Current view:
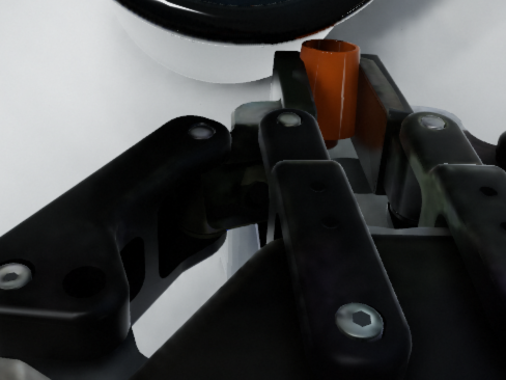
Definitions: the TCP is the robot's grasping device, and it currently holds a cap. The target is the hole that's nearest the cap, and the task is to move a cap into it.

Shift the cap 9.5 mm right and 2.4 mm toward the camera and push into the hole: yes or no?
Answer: Yes. It's already straight, so go ahead.
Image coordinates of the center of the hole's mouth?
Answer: x=353, y=174
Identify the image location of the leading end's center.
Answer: x=320, y=145
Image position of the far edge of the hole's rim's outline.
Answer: x=353, y=158
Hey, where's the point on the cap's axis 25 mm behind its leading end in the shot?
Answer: x=329, y=58
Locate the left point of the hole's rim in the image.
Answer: x=313, y=170
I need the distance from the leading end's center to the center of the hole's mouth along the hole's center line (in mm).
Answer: 6.6 mm
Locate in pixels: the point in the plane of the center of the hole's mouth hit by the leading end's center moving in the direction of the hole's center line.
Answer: x=319, y=166
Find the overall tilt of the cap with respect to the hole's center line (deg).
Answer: 2°
